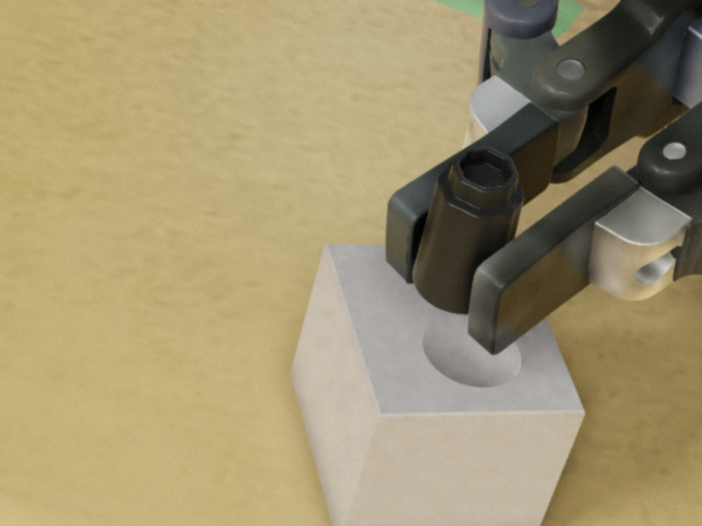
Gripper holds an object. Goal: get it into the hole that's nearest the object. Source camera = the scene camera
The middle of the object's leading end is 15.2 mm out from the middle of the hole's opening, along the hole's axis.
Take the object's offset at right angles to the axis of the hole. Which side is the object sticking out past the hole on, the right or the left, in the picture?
left
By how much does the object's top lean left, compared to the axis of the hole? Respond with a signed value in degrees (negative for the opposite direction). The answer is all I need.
3
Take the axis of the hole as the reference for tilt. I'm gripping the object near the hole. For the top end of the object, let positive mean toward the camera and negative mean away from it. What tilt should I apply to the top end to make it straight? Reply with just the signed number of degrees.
-6
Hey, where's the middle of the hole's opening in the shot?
(471, 351)
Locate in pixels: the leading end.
(457, 281)
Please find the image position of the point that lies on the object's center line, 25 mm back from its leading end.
(481, 185)
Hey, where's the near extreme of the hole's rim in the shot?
(461, 383)
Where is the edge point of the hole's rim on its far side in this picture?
(482, 319)
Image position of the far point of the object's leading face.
(467, 250)
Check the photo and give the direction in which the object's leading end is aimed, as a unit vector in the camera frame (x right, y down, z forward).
[-0.14, 0.68, 0.72]
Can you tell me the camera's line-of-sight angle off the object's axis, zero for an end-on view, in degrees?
45 degrees
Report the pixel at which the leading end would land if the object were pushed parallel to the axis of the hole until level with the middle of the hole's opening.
(438, 339)
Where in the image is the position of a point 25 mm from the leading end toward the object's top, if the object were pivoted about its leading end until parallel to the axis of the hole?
(490, 178)
